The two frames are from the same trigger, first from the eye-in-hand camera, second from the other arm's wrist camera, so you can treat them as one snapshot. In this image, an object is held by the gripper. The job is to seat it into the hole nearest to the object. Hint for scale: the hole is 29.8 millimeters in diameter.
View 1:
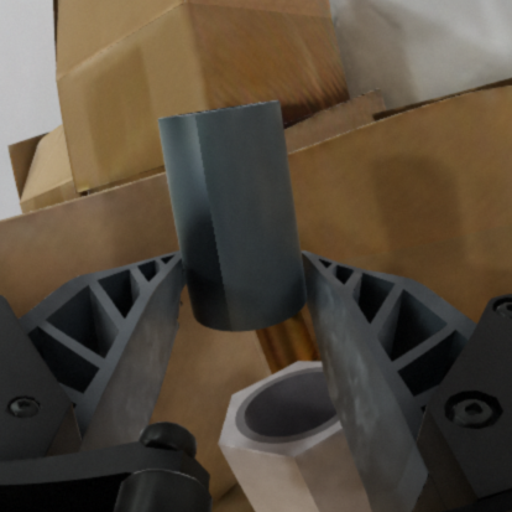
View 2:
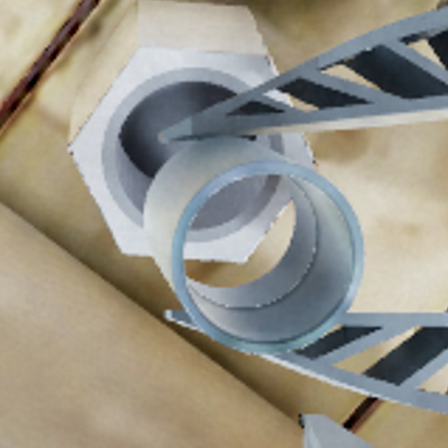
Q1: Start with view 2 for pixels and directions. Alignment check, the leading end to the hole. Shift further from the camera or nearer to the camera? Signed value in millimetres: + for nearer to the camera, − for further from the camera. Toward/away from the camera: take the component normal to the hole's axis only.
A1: 2
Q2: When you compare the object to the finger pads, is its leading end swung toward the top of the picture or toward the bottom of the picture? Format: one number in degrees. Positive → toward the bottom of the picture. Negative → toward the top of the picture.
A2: -9
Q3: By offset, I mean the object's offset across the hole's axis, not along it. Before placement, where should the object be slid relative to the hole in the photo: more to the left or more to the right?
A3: It should be slid more to the left.
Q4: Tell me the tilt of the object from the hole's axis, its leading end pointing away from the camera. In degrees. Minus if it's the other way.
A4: 10
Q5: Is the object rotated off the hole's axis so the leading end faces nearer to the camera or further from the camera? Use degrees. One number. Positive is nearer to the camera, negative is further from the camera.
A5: -10
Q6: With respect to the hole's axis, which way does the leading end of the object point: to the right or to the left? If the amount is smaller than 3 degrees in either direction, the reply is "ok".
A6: left
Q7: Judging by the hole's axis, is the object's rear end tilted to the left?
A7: no
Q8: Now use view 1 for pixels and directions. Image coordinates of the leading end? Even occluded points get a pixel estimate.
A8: (249, 304)
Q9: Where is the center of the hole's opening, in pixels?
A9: (296, 402)
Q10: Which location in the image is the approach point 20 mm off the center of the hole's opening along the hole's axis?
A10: (273, 345)
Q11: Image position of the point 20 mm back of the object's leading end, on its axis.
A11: (237, 228)
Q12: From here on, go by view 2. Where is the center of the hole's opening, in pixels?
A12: (192, 156)
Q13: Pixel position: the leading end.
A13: (224, 217)
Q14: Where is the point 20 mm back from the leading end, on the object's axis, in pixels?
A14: (240, 232)
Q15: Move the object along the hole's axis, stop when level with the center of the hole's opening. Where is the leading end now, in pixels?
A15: (214, 162)
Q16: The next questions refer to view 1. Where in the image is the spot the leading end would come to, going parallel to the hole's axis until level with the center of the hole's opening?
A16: (293, 411)
